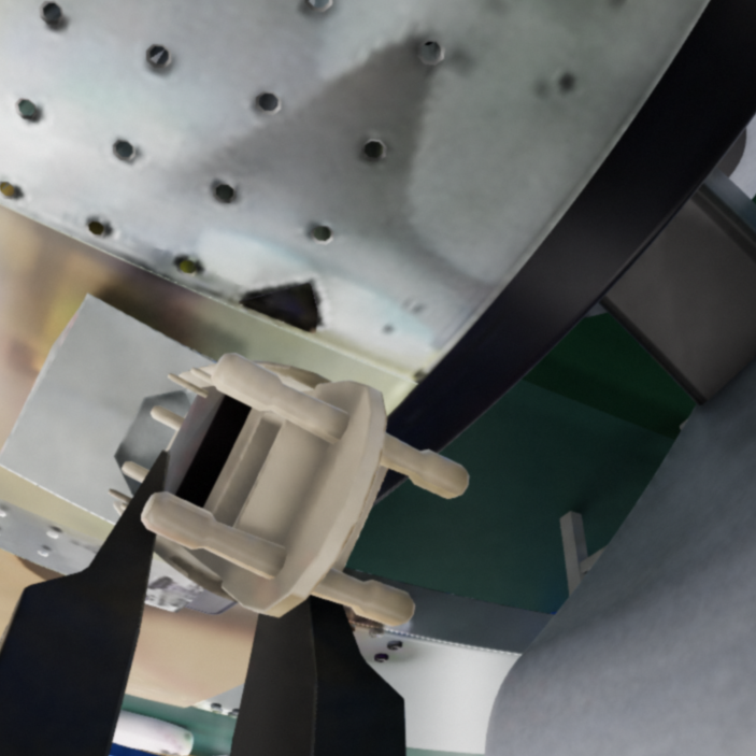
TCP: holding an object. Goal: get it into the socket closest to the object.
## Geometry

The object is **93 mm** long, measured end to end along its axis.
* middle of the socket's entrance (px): (165, 444)
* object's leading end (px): (168, 454)
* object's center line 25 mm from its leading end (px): (193, 462)
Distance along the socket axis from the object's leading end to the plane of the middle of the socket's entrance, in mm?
Can't tell exactly when looking along the axis: about 0 to 15 mm. A look from the side would settle it.
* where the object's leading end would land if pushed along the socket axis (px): (163, 452)
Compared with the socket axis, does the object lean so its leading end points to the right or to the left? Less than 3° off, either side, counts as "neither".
neither
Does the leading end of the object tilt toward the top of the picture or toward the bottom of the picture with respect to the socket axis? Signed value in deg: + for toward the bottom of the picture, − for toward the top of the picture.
0
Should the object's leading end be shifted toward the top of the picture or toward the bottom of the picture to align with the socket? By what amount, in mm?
up, 2 mm
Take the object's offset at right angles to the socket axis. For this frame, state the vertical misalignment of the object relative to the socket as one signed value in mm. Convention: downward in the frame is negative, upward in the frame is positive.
-2 mm
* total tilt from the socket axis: 0°
